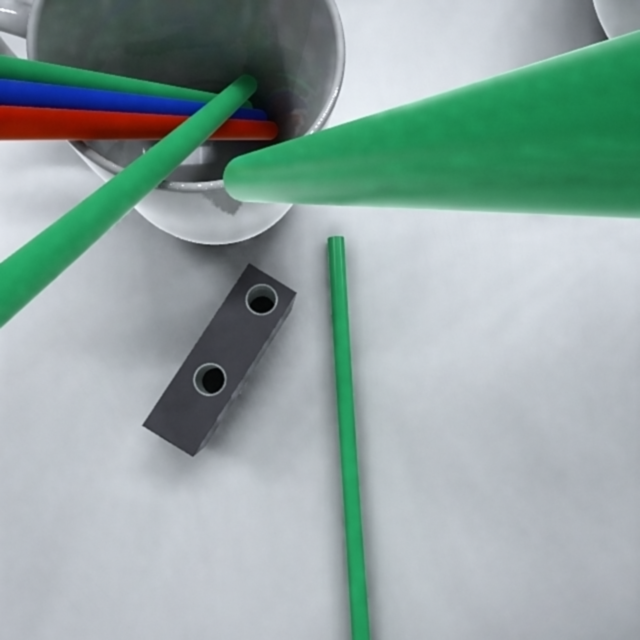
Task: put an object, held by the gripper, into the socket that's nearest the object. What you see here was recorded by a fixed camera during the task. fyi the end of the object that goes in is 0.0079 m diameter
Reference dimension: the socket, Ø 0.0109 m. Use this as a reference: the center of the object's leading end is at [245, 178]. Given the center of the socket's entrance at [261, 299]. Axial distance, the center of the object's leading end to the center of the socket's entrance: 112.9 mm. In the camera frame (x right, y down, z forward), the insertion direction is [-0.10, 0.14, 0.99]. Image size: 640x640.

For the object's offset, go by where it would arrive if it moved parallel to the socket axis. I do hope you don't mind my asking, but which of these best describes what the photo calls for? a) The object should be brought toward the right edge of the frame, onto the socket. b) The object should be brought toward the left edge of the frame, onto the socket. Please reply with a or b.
a
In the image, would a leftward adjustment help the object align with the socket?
No
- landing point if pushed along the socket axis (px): [256, 297]
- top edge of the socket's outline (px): [261, 285]
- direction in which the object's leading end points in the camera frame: [-0.36, -0.21, 0.91]
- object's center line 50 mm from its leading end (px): [379, 159]
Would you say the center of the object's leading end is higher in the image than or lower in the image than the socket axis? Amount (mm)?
higher, 0.8 mm
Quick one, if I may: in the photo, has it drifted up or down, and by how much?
Up, 0.8 mm
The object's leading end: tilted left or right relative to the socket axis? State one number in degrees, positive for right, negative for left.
-16
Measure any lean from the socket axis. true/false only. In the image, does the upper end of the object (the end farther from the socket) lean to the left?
false
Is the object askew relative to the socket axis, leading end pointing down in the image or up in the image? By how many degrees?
up, 19°
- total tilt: 25°
